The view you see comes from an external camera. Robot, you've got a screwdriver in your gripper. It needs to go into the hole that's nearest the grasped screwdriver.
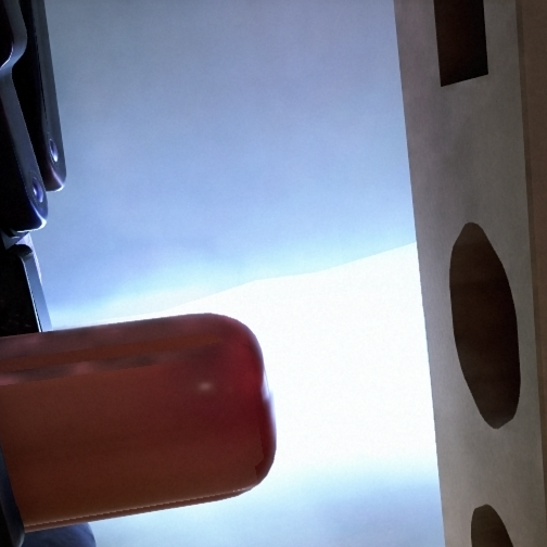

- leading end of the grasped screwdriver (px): (275, 397)
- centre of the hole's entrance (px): (481, 326)
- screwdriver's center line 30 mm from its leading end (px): (73, 426)
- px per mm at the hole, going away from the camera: 1.9
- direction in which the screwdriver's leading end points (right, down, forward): [0.98, -0.14, 0.16]
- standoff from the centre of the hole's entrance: 34.4 mm
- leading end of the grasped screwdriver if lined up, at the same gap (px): (269, 360)
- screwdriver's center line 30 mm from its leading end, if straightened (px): (71, 431)
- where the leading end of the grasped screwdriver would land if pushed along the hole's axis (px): (483, 362)

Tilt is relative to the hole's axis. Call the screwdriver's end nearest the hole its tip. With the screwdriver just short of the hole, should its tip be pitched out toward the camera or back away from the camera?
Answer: Back away from the camera

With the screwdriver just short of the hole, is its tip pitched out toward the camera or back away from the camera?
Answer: Out toward the camera

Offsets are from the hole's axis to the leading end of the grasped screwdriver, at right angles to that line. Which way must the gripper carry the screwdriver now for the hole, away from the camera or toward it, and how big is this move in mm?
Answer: Toward the camera, 1.8 mm.

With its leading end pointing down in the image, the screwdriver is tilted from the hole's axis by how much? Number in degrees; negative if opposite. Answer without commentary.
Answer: 1

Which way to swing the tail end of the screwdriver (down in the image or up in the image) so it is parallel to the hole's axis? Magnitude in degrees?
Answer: down, 1°

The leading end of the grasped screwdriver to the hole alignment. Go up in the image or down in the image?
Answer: up

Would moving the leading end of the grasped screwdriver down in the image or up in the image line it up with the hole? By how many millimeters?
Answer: up, 5.8 mm
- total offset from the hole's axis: 6.1 mm
